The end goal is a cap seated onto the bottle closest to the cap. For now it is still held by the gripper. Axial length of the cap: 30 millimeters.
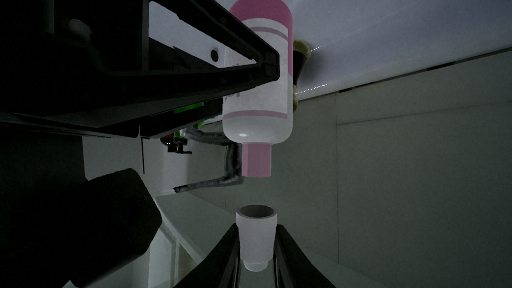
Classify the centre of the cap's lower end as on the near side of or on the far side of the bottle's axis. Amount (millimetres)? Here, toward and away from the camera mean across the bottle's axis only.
Hard to tell from this view: probably between 19 mm to the near side and 0 mm. A closer look or another angle would help.
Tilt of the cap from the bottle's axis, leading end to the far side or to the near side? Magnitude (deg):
near side, 0.7°
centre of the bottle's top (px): [256, 175]
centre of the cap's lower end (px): [256, 210]
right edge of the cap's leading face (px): [276, 210]
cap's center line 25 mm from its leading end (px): [255, 254]
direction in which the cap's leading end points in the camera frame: [0.02, -1.00, 0.05]
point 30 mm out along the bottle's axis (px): [255, 224]
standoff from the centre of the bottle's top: 20 mm
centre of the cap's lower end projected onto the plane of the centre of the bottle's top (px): [257, 176]
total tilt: 0.7°
